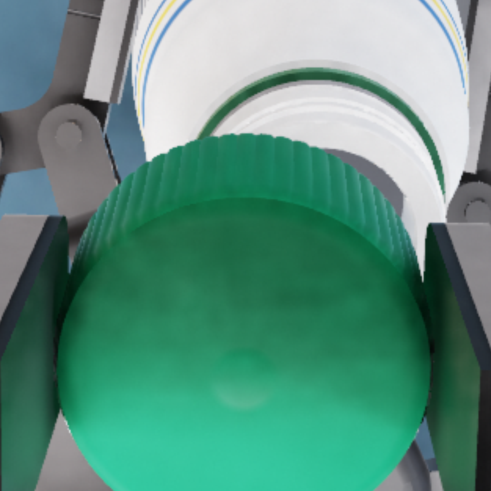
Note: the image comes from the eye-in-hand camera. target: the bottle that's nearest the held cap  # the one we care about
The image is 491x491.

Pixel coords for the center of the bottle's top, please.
[319, 240]

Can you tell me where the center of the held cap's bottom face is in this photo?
[246, 298]

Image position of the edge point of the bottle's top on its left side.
[190, 247]

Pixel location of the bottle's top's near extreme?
[313, 118]

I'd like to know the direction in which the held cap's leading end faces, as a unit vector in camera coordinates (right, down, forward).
[-0.01, -0.19, 0.98]

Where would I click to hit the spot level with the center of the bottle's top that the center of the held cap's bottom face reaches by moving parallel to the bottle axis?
[246, 227]

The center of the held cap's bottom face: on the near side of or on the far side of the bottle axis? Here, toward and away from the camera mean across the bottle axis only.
near side

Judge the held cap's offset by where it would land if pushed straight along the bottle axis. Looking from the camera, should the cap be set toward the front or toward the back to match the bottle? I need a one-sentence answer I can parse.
It should be set toward the back.

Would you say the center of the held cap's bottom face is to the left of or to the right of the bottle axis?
left

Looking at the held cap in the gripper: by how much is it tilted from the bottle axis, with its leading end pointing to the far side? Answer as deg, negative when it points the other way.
0

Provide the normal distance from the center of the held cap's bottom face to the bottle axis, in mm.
10 mm
